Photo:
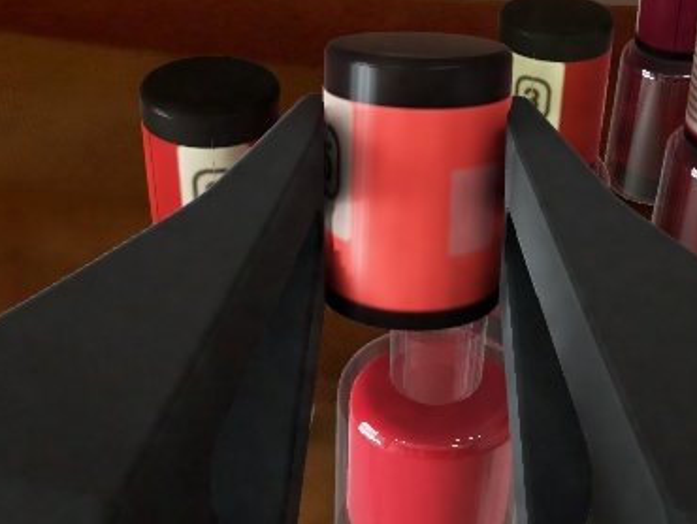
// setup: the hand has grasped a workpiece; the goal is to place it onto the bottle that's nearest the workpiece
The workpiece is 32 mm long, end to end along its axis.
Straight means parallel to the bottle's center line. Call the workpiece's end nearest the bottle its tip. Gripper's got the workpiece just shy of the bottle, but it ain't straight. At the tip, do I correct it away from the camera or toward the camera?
Away
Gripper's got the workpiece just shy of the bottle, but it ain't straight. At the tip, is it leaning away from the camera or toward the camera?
Toward
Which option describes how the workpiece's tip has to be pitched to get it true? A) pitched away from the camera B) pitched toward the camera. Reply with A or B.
A
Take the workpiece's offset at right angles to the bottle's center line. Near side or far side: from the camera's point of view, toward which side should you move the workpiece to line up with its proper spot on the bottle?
Far side
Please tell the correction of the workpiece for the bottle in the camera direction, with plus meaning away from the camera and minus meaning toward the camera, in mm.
+8.0 mm
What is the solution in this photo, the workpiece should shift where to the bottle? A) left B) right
B
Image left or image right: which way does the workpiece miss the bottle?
Image left
